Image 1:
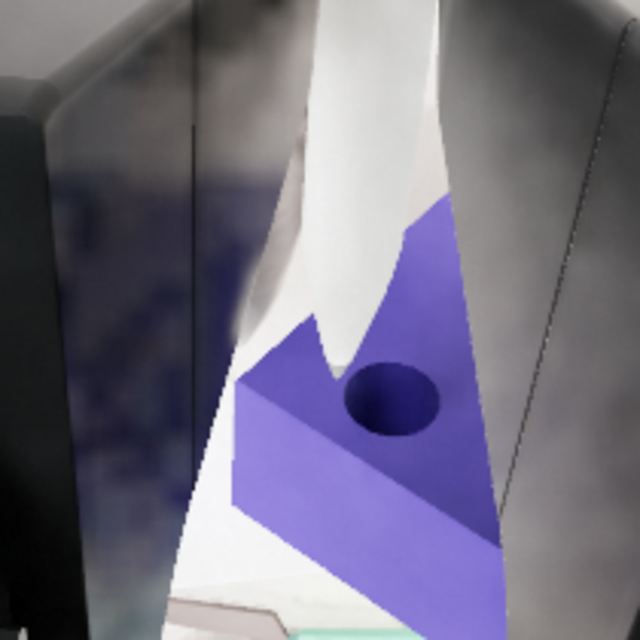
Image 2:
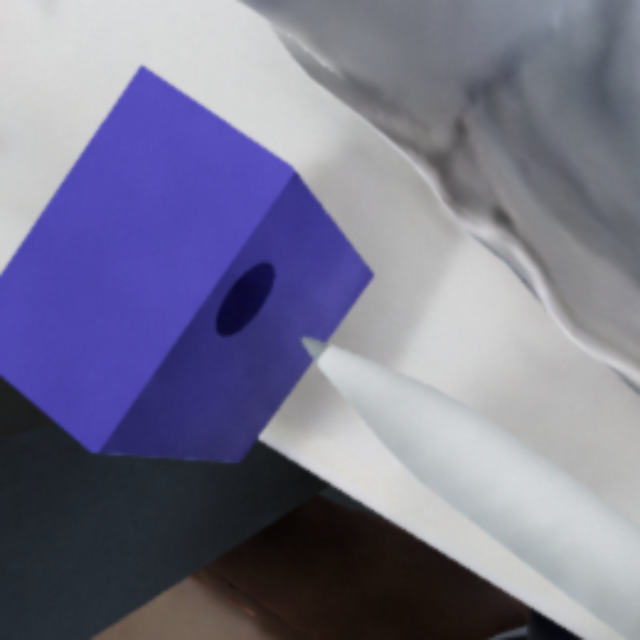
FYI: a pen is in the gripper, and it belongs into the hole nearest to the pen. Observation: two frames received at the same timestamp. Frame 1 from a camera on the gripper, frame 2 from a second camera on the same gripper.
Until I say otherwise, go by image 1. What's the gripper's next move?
Move the pen 6.7 mm to the right and 9.8 mm further from the camera. Then push it straight in.

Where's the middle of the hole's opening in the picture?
[391, 398]

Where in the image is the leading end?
[337, 376]

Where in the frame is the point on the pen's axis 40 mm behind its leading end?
[366, 89]

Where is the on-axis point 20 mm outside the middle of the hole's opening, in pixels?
[408, 284]

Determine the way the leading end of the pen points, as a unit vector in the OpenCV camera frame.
[-0.06, 0.69, 0.72]

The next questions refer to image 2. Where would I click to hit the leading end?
[302, 338]

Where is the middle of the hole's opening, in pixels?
[245, 300]

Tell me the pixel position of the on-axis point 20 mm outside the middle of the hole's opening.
[360, 384]

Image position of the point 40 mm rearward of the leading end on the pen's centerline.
[589, 551]

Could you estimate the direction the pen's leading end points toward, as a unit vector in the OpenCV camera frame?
[-0.77, -0.59, 0.23]

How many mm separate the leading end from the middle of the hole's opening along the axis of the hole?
13.9 mm

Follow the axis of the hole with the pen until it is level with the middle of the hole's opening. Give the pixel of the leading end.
[215, 274]

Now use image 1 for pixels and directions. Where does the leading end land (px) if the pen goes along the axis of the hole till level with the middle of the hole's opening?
[329, 453]

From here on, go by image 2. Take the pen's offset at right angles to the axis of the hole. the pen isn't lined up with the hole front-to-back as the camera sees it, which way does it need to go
back, away from the camera

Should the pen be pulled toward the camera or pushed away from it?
pushed
